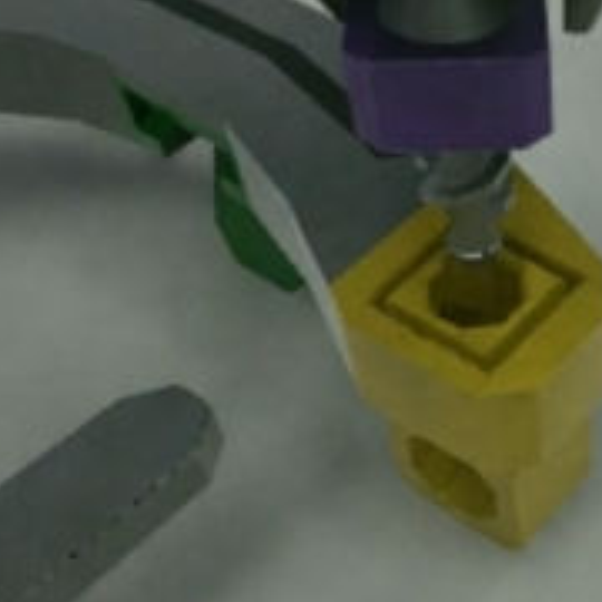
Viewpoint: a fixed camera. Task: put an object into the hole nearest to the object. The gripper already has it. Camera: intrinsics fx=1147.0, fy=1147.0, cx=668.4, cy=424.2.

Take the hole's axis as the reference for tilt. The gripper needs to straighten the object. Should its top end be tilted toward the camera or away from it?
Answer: toward
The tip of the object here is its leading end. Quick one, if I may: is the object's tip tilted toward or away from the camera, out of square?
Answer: Toward
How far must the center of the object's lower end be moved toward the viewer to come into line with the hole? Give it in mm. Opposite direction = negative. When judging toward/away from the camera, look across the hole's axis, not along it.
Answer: 4
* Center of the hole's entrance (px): [475, 288]
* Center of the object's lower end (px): [474, 256]
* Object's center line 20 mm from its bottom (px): [459, 122]
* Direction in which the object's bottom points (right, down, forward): [-0.04, 0.66, 0.75]
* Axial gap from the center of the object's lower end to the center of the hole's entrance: 1 mm
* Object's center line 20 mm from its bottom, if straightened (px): [461, 130]
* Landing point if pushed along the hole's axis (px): [475, 262]
